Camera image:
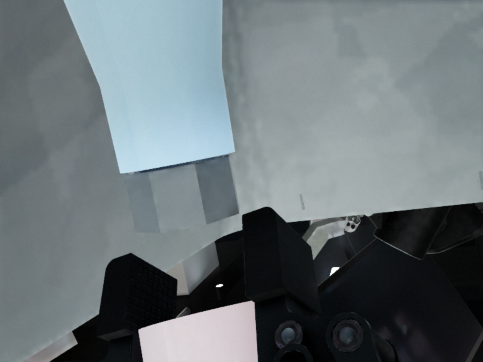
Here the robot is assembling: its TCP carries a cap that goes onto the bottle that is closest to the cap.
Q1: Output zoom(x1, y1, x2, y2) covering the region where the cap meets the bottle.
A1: zoom(110, 142, 330, 362)
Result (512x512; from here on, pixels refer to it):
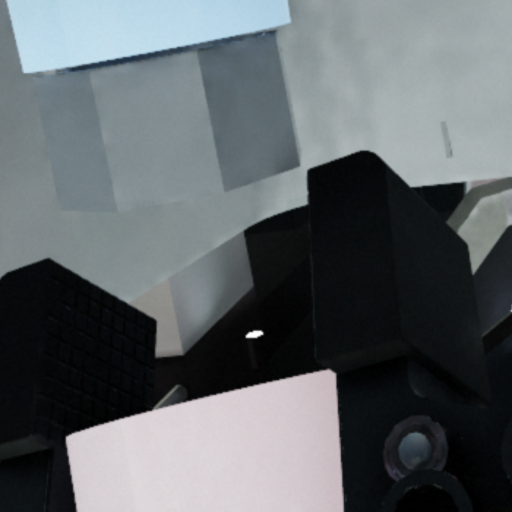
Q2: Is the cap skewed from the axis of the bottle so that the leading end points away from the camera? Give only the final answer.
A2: yes
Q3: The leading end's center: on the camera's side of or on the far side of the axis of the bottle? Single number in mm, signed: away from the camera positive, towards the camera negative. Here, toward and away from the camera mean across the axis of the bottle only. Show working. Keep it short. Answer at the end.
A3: Leading end at (229, 399), bottle at (185, 180)
Gap along the axis ≈ 19.6 mm
Pushed straight on, it lands at (188, 192)
Its miss has a component of 13.1 px towards the camera
Scale that way ≈ 1.63 px/mm
Offset = 13.1 / 1.63 = 8.0 mm
Final answer: -8.0
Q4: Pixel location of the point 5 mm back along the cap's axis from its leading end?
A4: (241, 454)
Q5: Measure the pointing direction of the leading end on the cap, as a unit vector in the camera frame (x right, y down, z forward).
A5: [-0.23, -0.93, 0.29]
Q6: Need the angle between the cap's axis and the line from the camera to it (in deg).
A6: 88
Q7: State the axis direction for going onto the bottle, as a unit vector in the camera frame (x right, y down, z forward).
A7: [-0.18, -0.98, -0.09]
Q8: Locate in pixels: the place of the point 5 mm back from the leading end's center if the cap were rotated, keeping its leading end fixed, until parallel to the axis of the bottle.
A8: (239, 450)
